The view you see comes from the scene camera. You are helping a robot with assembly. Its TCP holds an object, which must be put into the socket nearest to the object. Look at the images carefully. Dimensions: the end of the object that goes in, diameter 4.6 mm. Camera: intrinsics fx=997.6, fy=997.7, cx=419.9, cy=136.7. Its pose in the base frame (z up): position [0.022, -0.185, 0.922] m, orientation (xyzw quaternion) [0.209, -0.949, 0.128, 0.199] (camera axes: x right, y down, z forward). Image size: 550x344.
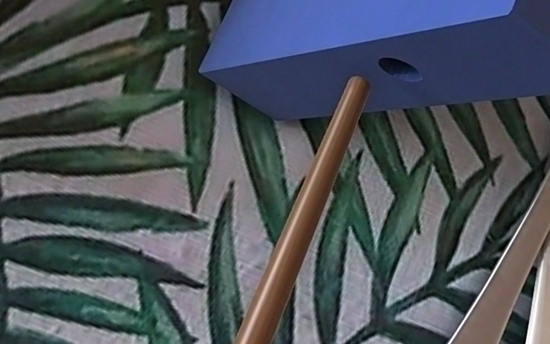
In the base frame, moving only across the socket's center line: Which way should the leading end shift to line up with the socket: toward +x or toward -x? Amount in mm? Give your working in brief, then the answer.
Move to the right ≈ 4.9 mm, along [-0.96, 0.00, 0.28]
Move away from the viewer ≈ -0.2 mm, along [-0.28, 0.00, -0.96]
x: 4.9 × -0.96 + -0.2 × -0.28 = -4.6 mm
Final answer: -x, 4.6 mm
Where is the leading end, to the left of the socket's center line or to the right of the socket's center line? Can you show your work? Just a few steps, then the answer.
Leading end at x=362, y=79, socket at x=400, y=69
Gap along the axis ≈ 3.9 mm
Pushed straight in, it lands at x=371, y=58
Its miss has a component of 31.4 px to the left
Scale that way ≈ 6.35 px/mm
Offset = 31.4 / 6.35 = 4.9 mm
Final answer: Left
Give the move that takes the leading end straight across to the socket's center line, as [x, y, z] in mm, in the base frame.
[-4.7, 0.0, 1.6]
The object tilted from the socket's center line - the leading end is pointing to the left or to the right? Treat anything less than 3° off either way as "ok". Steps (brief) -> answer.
Leading end at x=362, y=79
30 mm back along its center line: x=288, y=256
If it were straight, that would be at x=287, y=255
The difference has a component of 1.5 px to the right
At about 6.82 px/mm, that's 1.5 / 6.82 = 0.2 mm
Its back end leans asin(0.2 / 30) = 0° that way
Final answer: ok
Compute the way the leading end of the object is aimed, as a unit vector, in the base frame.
[0.01, -1.00, 0.03]
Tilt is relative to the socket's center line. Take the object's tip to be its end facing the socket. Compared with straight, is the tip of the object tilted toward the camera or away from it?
The tip is tilted 2° toward the camera.
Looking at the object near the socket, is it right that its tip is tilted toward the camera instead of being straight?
Yes
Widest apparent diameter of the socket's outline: 47 px
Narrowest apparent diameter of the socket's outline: 18 px
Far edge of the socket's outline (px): x=396, y=77
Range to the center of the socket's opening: 15.8 cm
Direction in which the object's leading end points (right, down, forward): [0.34, -0.89, 0.30]
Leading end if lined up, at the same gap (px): x=391, y=91
